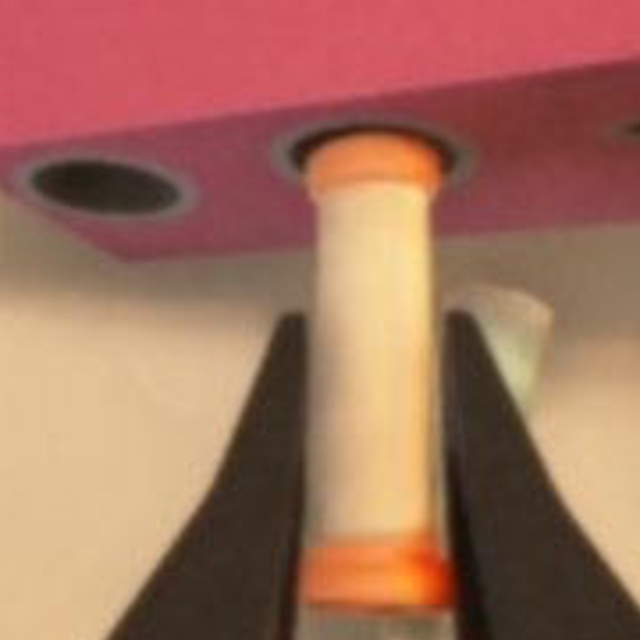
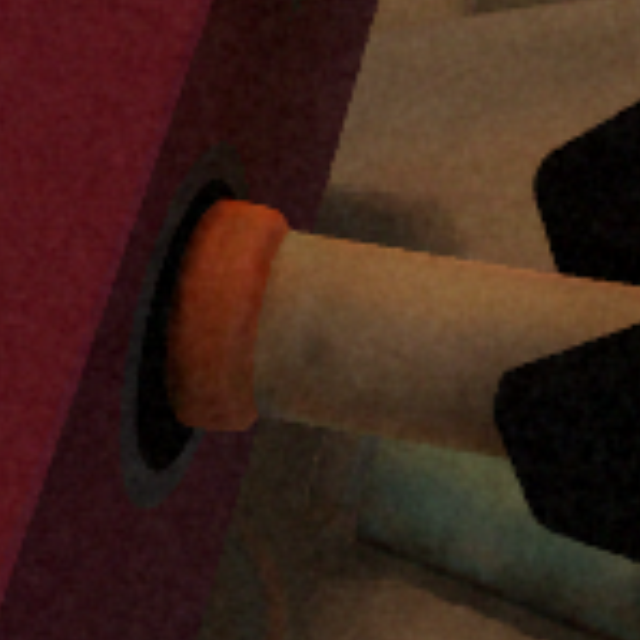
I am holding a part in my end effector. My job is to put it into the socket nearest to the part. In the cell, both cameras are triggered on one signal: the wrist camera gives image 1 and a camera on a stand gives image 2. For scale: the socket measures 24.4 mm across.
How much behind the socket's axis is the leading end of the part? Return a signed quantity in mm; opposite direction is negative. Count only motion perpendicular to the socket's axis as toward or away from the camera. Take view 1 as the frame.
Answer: -2.1
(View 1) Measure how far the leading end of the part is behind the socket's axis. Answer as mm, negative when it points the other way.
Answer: -2.1
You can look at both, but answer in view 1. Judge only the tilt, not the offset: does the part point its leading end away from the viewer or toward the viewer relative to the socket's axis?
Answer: away
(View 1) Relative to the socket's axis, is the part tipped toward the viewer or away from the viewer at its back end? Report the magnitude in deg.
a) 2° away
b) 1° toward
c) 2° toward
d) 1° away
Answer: c
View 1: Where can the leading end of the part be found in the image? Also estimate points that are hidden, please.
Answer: [372, 157]
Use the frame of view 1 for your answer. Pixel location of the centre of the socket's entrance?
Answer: [372, 158]
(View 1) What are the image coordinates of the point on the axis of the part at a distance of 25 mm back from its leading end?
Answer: [374, 331]
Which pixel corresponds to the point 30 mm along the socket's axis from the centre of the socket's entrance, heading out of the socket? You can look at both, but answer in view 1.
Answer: [368, 370]
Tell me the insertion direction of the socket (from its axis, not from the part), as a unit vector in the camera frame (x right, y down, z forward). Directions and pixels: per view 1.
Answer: [0.08, -0.88, 0.47]
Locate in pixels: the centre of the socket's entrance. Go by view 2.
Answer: [192, 324]
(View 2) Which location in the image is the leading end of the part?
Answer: [197, 310]
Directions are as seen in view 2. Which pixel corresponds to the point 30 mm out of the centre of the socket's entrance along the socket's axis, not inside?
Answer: [555, 400]
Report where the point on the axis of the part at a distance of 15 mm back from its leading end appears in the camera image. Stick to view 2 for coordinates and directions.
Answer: [379, 339]
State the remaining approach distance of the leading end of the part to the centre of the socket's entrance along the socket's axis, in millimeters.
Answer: 0.6 mm
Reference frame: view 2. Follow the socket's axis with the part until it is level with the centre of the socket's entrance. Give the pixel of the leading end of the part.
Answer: [190, 308]
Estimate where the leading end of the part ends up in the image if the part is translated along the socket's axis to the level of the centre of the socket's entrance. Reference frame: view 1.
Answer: [372, 153]
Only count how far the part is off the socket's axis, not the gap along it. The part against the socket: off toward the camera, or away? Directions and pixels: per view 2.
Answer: toward the camera
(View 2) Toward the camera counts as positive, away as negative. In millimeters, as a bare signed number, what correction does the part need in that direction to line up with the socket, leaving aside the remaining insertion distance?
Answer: -1.6
